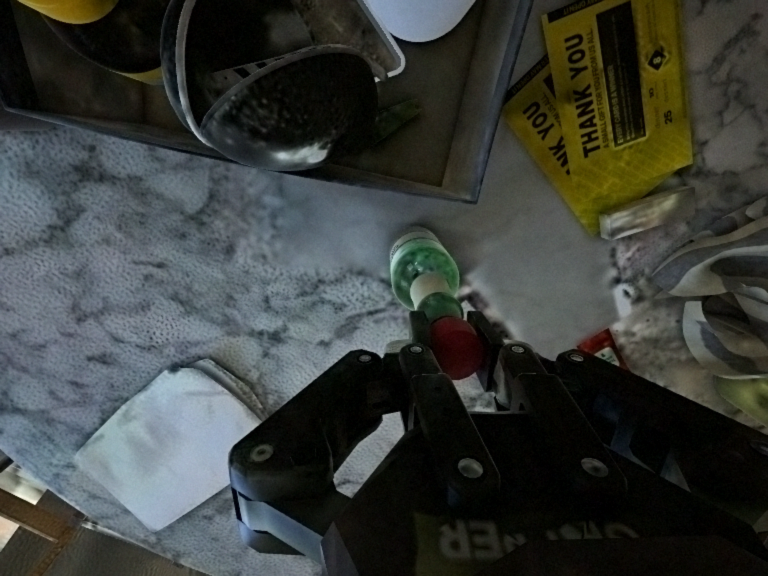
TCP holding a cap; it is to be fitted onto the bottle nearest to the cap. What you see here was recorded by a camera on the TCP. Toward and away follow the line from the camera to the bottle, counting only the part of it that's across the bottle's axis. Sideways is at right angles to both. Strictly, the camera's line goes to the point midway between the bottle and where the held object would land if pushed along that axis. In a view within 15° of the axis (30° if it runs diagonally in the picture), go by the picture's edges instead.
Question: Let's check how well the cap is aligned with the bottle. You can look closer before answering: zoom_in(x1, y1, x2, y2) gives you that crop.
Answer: zoom_in(410, 290, 510, 390)
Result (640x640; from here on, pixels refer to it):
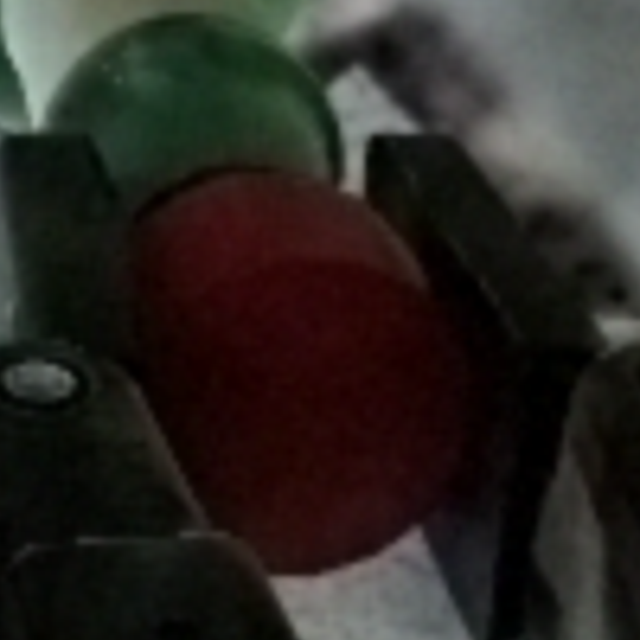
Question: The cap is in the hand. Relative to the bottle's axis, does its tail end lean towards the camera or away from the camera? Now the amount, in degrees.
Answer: 1° towards
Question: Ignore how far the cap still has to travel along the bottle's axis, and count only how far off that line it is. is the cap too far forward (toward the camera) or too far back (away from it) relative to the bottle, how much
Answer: too far forward, 2 mm
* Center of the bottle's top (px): (230,270)
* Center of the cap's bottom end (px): (255,319)
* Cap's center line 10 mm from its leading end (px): (281,388)
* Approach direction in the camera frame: [0.00, -0.33, 0.95]
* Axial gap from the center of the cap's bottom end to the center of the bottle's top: 11 mm
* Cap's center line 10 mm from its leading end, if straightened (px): (282,389)
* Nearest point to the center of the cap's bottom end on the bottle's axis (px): (258,342)
